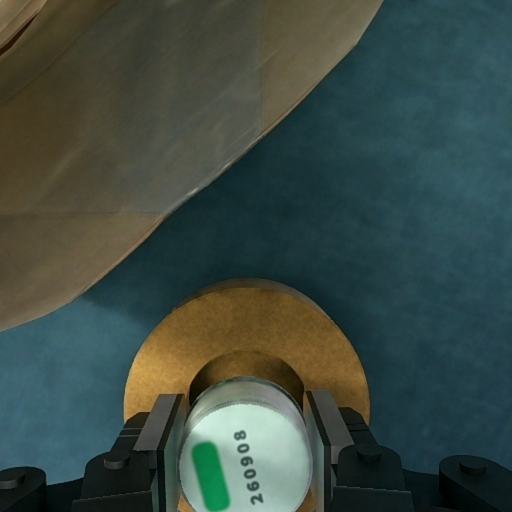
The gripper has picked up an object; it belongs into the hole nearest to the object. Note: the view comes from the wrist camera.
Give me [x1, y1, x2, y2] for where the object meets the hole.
[160, 252, 420, 512]
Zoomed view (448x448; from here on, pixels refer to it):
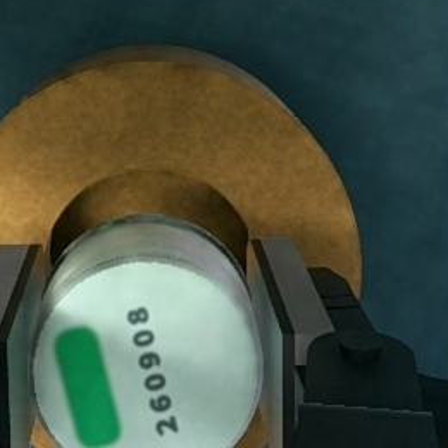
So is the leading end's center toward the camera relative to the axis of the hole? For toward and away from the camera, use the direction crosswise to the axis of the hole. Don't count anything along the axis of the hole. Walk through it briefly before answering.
Leading end at (146, 319), hole at (149, 273)
Gap along the axis ≈ 13.2 mm
Pushed straight in, it lands at (147, 290)
Its miss has a component of 16.5 px away from the camera
Scale that way ≈ 5.76 px/mm
Offset = 16.5 / 5.76 = 2.9 mm
So: No
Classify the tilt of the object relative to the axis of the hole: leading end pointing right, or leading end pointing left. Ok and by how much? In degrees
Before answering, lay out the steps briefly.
Leading end at (146, 319)
20 mm back along its center line: (145, 372)
If it were straight, that would be at (145, 374)
The difference has a component of 0.3 px right
At about 7.34 px/mm, that's 0.3 / 7.34 = 0.0 mm
Its rear end leans asin(0.0 / 20) = 0° that way
So: 0 degrees
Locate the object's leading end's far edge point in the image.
(144, 424)
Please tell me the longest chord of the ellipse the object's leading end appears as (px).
215 px
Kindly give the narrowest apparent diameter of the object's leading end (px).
211 px
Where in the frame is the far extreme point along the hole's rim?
(147, 378)
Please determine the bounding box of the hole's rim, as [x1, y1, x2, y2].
[42, 167, 256, 378]
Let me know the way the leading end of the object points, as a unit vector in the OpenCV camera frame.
[-0.01, -0.04, 1.00]
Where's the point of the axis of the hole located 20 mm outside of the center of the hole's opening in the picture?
(148, 317)
